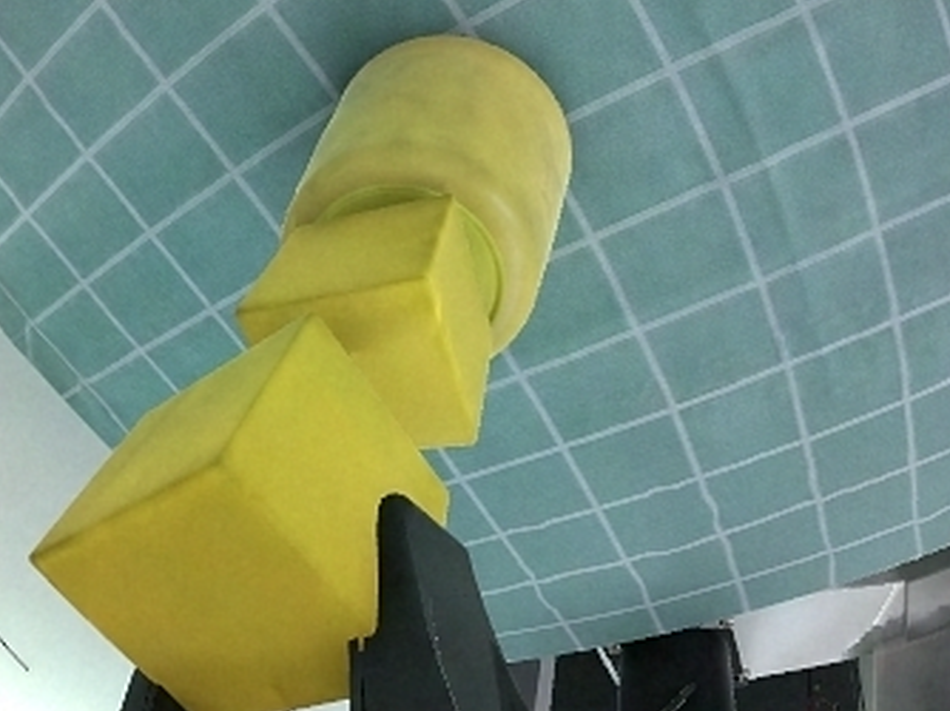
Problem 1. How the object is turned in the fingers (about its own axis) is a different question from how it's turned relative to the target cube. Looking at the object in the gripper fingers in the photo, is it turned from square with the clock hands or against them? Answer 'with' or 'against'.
against
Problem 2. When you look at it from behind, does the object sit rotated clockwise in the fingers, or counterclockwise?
counterclockwise
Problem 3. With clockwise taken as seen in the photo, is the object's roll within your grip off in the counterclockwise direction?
Yes
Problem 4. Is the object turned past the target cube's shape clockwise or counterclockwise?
counterclockwise
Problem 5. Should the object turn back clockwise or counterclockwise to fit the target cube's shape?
clockwise
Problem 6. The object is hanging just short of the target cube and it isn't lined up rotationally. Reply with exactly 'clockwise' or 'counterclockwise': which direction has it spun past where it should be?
counterclockwise
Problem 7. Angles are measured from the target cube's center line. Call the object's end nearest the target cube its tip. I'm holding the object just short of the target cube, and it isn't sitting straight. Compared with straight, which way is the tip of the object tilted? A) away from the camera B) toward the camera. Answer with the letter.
A
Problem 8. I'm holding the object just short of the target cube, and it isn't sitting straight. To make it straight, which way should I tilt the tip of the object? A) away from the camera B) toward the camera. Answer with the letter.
B
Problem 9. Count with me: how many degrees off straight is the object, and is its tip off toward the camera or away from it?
9 degrees, away from the camera.
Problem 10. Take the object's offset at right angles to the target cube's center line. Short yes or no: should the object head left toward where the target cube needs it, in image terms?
No
